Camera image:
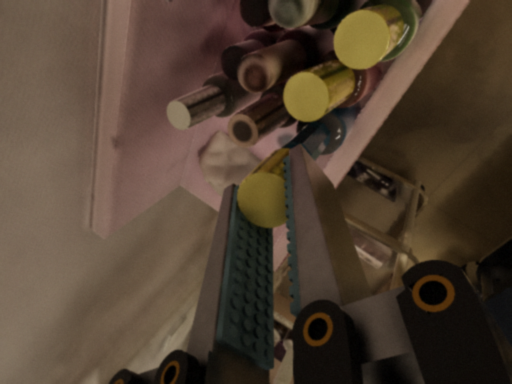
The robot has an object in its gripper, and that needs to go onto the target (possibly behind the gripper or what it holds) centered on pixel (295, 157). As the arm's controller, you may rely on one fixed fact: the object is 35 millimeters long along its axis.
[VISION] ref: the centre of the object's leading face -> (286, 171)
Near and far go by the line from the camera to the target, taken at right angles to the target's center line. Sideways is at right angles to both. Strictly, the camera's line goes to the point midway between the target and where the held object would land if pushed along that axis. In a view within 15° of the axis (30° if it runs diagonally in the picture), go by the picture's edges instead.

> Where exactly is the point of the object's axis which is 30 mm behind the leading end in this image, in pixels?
(268, 195)
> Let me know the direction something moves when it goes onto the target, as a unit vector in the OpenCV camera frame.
[0.45, -0.46, 0.76]
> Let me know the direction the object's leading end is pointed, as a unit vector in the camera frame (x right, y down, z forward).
[0.28, -0.33, 0.90]
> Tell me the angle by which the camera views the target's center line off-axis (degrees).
31.5°
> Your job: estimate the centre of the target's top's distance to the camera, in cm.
16.1 cm
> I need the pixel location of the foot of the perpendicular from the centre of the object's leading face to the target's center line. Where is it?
(281, 172)
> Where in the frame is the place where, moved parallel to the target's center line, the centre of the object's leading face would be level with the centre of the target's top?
(300, 156)
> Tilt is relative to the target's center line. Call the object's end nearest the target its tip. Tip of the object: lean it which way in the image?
Right
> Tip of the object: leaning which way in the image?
Left
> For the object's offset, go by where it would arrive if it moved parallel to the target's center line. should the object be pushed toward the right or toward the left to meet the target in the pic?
toward the left
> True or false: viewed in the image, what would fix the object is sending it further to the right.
False
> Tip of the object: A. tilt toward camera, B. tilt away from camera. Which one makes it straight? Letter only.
A
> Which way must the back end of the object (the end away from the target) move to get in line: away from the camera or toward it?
Away from the camera
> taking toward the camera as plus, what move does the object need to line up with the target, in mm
-2 mm
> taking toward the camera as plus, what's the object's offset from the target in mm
+2 mm
